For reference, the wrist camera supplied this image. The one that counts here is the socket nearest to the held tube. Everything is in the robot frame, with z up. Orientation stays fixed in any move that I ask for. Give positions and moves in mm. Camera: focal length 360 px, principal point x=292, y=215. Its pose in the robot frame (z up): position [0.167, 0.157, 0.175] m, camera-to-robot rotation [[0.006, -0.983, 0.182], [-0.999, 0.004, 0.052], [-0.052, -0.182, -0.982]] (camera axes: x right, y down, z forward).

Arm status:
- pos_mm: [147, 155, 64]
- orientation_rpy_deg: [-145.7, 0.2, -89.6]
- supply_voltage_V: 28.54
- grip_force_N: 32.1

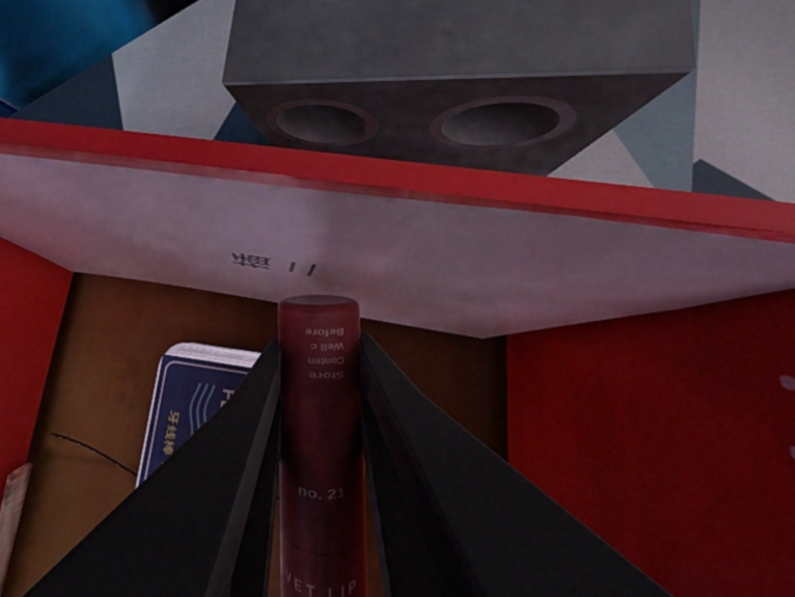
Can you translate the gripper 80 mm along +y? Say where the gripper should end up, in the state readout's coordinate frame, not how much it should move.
[147, 235, 64]

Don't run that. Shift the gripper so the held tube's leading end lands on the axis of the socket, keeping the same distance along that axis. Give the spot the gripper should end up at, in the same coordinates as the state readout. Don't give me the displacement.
[148, 159, 64]
